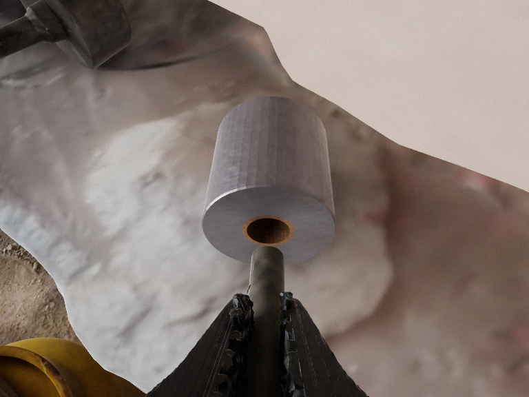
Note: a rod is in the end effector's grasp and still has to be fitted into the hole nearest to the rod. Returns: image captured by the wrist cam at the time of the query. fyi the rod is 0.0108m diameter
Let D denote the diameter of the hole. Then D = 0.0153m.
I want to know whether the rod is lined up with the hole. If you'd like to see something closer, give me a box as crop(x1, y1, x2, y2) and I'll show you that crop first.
crop(160, 207, 350, 397)
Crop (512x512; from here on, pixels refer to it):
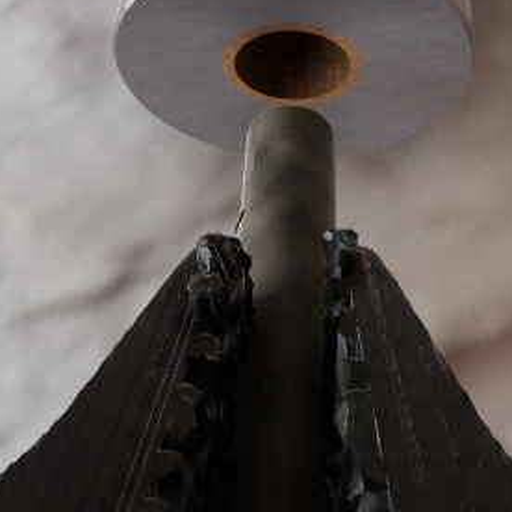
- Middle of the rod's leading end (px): (291, 135)
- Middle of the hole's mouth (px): (292, 66)
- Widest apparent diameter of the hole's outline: 116 px
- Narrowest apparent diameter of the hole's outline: 68 px
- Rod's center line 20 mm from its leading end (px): (286, 264)
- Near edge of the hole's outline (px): (293, 30)
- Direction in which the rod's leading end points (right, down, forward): [0.03, -0.57, 0.82]
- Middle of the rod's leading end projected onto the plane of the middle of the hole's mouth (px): (293, 64)
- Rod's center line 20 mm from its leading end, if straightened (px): (285, 288)
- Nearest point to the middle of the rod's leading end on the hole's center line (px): (289, 136)

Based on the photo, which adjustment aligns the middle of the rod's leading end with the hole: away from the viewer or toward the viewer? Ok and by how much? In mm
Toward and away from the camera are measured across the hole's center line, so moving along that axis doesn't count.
0.4 mm away

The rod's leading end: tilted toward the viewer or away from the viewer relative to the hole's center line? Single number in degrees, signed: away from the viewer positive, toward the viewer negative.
14
